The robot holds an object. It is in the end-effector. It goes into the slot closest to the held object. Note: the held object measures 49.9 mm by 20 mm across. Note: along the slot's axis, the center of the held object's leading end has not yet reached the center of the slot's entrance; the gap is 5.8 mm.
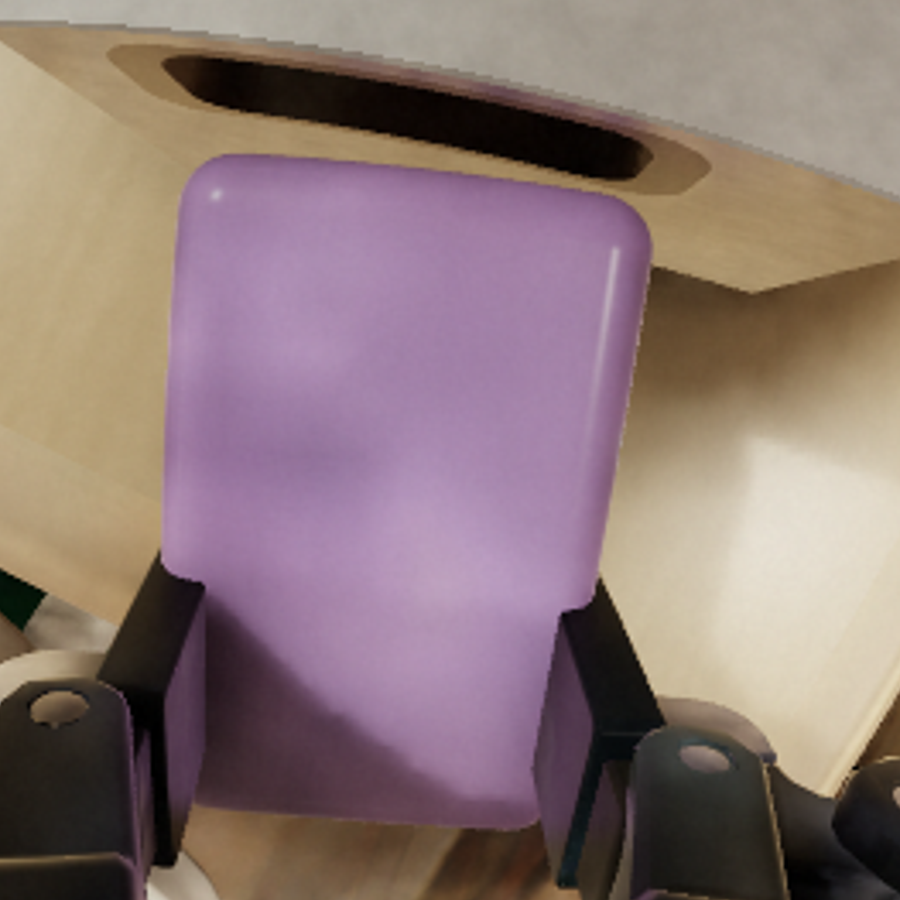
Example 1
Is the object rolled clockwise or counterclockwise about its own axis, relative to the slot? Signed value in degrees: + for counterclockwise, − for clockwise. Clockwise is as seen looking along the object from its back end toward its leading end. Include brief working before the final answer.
Across its leading end, its midline runs from [211, 153] to [630, 200]
Matched to the slot, that would run from [215, 154] to [634, 199]
So it's rolled about 6° clockwise
Final answer: -6

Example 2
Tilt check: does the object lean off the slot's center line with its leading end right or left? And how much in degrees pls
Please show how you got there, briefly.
Leading end at [422, 170]
50 mm back along its center line: [375, 601]
If it were straight, that would be at [328, 616]
The difference has a component of 45.2 px right
At about 8.63 px/mm, that's 45.2 / 8.63 = 5.2 mm
Its back end leans asin(5.2 / 50) = 6° that way, so its leading end points left
Final answer: left, 6°

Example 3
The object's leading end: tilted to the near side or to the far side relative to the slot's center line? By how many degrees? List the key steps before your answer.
If it were straight, the object would be seen about 78° from end-on
It's seen about 87° from end-on
Its back end leans 87 - 78 = 9° to the far side, so its leading end points to the near side
Final answer: near side, 9°

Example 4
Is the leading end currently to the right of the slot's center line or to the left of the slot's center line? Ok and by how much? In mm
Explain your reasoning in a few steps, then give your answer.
Leading end at [422, 170], slot at [405, 114]
Gap along the axis ≈ 5.8 mm
Pushed straight in, it lands at [434, 120]
Its miss has a component of 29.7 px right
Scale that way ≈ 9.33 px/mm
Offset = 29.7 / 9.33 = 3.2 mm
Final answer: right, 3.2 mm

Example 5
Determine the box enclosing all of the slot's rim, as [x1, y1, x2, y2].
[144, 50, 666, 187]

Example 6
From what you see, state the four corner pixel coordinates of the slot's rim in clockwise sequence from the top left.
[144, 50], [666, 145], [626, 187], [202, 106]

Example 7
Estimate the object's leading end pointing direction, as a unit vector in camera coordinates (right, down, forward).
[0.13, -0.92, -0.38]

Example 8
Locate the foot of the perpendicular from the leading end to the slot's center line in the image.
[393, 164]
